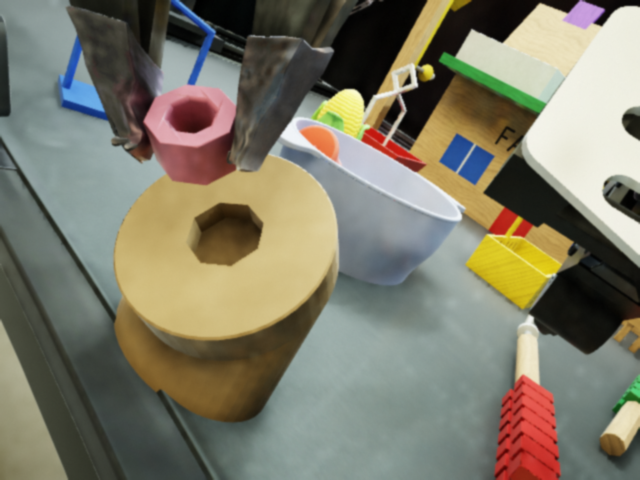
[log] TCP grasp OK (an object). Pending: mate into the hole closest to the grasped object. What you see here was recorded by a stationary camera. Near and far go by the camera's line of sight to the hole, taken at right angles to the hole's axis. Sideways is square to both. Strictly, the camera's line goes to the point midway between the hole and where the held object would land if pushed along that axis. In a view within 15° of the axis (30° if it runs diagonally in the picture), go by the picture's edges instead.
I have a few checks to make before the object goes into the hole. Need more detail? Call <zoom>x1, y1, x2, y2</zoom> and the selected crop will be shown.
<zoom>80, 50, 320, 290</zoom>
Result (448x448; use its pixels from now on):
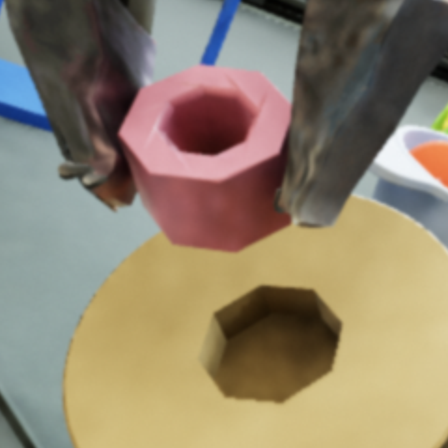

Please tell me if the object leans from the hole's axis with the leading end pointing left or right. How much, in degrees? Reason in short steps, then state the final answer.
Leading end at (225, 193)
10 mm back along its center line: (212, 137)
If it were straight, that would be at (204, 138)
The difference has a component of 7.3 px right
At about 8.1 px/mm, that's 7.3 / 8.1 = 0.9 mm
Its tail end leans asin(0.9 / 10) = 5° that way, so its leading end points left
Final answer: 5° left

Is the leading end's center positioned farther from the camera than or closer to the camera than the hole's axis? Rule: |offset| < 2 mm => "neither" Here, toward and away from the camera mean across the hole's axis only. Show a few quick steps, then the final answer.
Leading end at (225, 193), hole at (270, 341)
Gap along the axis ≈ 24.5 mm
Pushed straight in, it lands at (267, 301)
Its miss has a component of 38.2 px farther from the camera
Scale that way ≈ 5.13 px/mm
Offset = 38.2 / 5.13 = 7.4 mm
Final answer: farther

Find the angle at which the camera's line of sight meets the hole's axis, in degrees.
37

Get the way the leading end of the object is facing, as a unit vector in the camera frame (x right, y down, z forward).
[-0.03, 0.55, 0.83]
